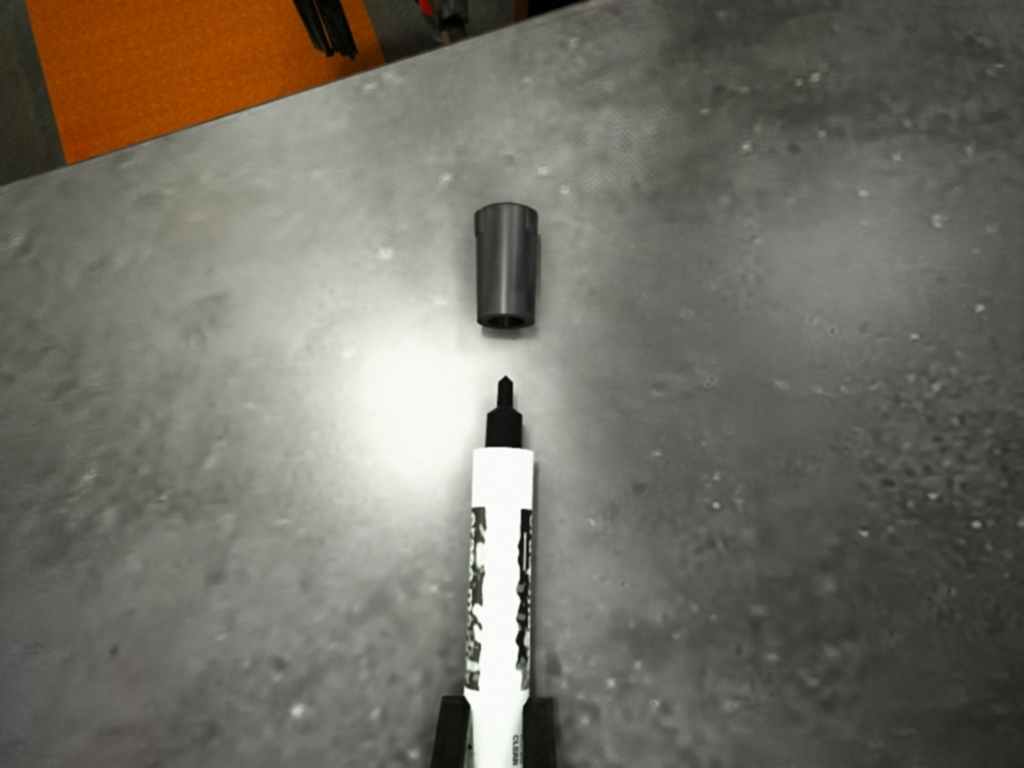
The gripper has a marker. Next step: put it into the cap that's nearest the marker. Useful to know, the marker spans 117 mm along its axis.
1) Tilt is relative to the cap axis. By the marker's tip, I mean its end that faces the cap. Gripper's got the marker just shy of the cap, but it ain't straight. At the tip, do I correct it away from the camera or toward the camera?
Toward
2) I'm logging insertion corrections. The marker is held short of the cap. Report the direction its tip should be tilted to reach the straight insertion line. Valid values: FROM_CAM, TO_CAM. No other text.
TO_CAM
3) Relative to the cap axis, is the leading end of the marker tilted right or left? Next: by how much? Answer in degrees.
right, 1°
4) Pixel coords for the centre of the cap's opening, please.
x=505, y=321
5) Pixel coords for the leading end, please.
x=505, y=375
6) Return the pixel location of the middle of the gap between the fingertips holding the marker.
x=496, y=727
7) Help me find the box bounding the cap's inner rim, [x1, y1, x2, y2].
[487, 316, 524, 326]
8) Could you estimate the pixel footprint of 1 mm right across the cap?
3.6
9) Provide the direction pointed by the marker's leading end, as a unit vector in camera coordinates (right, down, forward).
[0.03, -0.97, 0.24]
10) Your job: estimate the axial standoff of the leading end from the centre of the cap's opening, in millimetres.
15.5 mm
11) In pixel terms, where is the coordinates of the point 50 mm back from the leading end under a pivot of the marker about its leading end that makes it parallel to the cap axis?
x=504, y=564
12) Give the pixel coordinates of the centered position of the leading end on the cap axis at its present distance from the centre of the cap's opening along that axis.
x=505, y=376
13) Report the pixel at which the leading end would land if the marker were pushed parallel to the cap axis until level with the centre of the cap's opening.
x=506, y=320
